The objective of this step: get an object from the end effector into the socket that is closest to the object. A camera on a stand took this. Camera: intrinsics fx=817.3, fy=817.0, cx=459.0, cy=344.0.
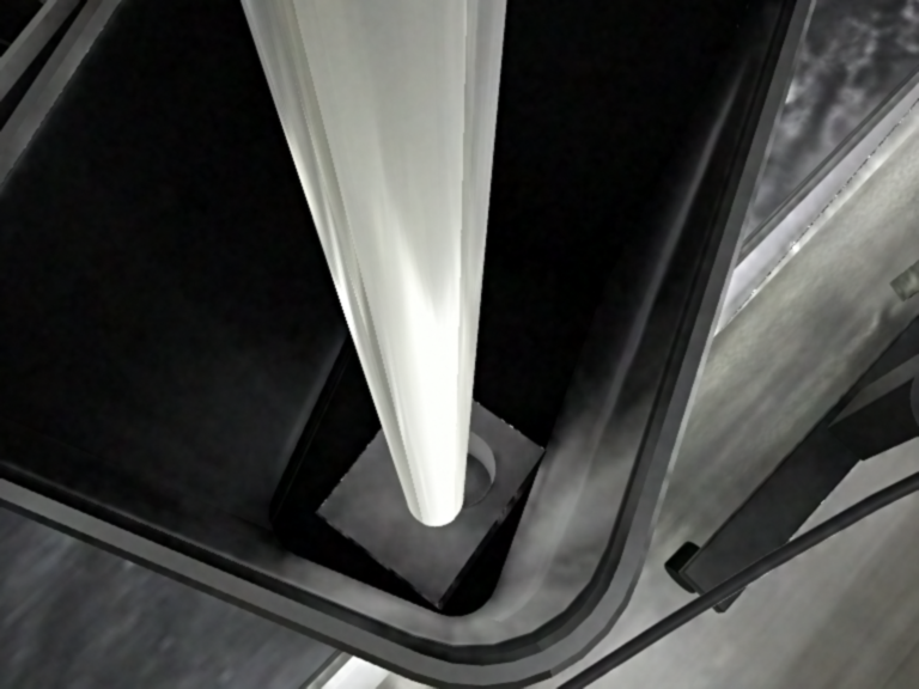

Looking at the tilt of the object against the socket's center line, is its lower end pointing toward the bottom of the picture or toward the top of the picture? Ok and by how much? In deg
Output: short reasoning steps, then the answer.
Lower end at x=435, y=497
50 mm back along its center line: x=427, y=431
If it were straight, that would be at x=421, y=433
The difference has a component of 2.5 px toward the top of the picture
At about 8.14 px/mm, that's 2.5 / 8.14 = 0.3 mm
Its tail end leans asin(0.3 / 50) = 0° that way
Answer: 0°

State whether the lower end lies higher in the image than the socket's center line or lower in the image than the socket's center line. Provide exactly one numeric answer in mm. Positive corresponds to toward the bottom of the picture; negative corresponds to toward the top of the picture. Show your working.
Lower end at x=435, y=497, socket at x=456, y=467
Gap along the axis ≈ 0.1 mm
Pushed straight in, it lands at x=435, y=497
Its miss has a component of 29.6 px toward the bottom of the picture
Scale that way ≈ 5.58 px/mm
Offset = 29.6 / 5.58 = 5.3 mm
Answer: 5.3

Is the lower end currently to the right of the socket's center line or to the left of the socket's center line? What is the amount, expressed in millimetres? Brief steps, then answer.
Lower end at x=435, y=497, socket at x=456, y=467
Gap along the axis ≈ 0.1 mm
Pushed straight in, it lands at x=435, y=497
Its miss has a component of 21.4 px to the left
Scale that way ≈ 5.58 px/mm
Offset = 21.4 / 5.58 = 3.8 mm
Answer: left, 3.8 mm

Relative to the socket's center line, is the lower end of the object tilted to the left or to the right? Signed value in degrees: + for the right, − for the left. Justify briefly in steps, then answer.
Lower end at x=435, y=497
50 mm back along its center line: x=427, y=431
If it were straight, that would be at x=421, y=433
The difference has a component of 6.2 px to the right
At about 8.31 px/mm, that's 6.2 / 8.31 = 0.7 mm
Its tail end leans asin(0.7 / 50) = 1° that way, so its lower end points to the left
Answer: -1
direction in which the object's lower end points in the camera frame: [-0.01, 0.34, 0.94]
